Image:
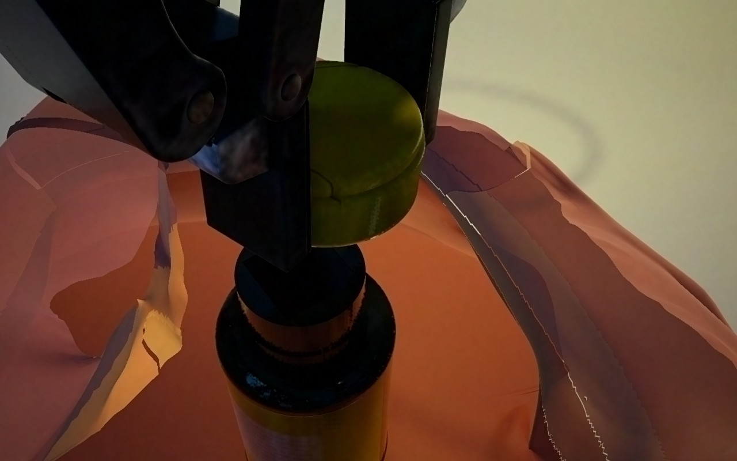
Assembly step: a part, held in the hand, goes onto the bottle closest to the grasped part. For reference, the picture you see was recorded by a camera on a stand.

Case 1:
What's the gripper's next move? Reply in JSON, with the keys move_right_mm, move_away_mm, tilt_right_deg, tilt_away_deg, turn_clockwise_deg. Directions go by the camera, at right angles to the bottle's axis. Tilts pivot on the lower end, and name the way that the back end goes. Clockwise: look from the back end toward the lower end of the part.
{"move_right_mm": -7.1, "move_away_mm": 1.3, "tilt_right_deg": -2, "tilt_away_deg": -5, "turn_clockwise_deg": 0}

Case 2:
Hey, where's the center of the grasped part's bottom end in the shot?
(325, 178)

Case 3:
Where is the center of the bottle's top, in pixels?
(300, 270)

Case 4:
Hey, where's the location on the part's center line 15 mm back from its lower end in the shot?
(324, 122)

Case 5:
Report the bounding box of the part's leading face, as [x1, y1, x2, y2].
[230, 119, 417, 247]

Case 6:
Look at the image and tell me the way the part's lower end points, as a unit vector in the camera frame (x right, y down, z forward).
[-0.04, 0.69, 0.73]

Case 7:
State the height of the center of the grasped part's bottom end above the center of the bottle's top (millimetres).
35 mm

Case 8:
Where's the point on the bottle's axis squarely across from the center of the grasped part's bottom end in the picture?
(291, 176)
